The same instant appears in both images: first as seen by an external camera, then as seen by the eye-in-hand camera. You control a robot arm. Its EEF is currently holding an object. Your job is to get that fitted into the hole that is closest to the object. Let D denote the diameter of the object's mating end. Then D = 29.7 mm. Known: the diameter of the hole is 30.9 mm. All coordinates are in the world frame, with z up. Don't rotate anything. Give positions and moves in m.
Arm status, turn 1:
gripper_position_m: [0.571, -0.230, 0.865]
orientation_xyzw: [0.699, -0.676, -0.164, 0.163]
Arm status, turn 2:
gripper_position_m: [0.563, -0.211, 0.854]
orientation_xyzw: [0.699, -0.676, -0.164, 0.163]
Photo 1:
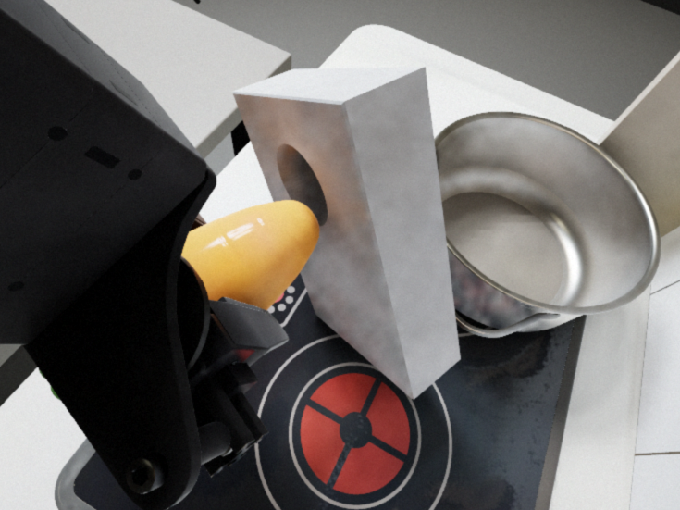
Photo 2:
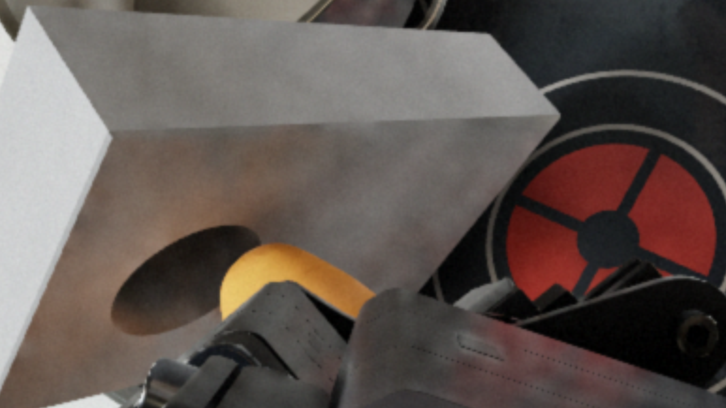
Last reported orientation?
[0.699, -0.676, -0.164, 0.163]
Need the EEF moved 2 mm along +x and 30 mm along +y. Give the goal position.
[0.565, -0.181, 0.854]
